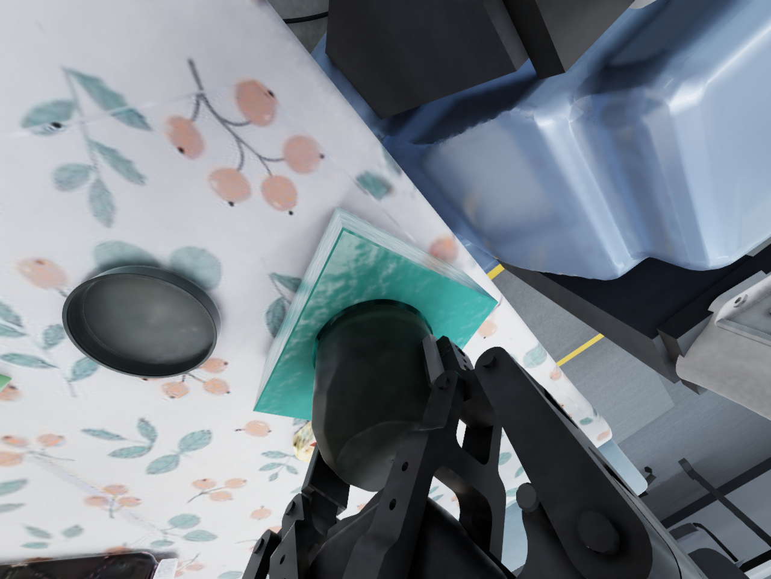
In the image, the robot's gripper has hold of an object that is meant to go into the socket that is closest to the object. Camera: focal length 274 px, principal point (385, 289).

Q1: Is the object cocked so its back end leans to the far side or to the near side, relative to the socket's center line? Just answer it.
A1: near side
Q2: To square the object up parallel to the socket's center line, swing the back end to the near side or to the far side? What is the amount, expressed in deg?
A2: far side, 4°
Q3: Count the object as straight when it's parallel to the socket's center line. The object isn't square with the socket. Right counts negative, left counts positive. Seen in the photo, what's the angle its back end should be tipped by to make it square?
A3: -4°
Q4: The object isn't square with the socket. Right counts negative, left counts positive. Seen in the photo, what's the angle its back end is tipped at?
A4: 4°
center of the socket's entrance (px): (375, 352)
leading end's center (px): (377, 356)
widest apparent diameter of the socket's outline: 124 px
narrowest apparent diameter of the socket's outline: 94 px
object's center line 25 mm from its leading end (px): (381, 385)
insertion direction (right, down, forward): [-0.21, -0.46, 0.86]
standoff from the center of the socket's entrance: 4.6 mm
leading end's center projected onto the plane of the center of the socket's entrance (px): (375, 352)
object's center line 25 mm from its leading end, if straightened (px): (385, 386)
